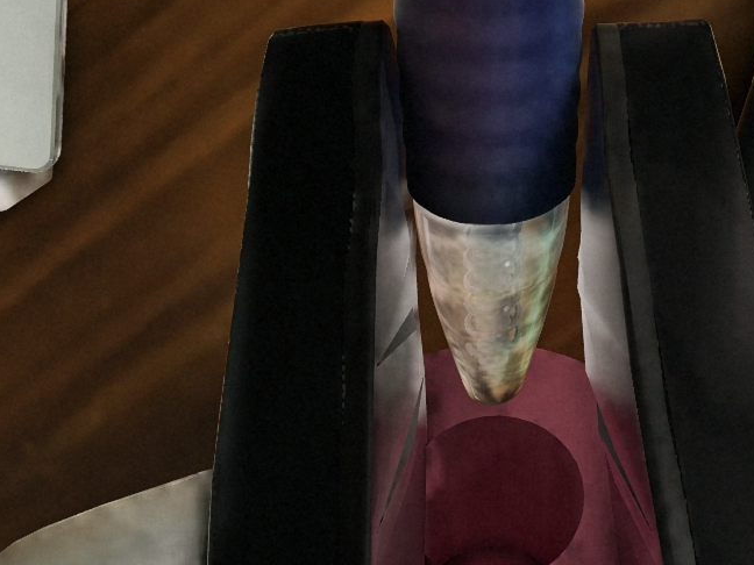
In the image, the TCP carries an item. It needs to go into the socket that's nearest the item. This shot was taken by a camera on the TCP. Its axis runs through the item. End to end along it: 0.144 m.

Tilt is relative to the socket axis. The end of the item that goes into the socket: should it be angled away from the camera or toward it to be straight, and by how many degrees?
Away from the camera, 5°
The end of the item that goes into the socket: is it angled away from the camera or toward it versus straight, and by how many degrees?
Toward the camera, 5°
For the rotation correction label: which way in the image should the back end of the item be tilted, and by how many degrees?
Right, 2°
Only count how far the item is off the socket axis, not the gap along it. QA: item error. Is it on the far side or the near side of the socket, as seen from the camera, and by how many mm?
Far side, 6.9 mm
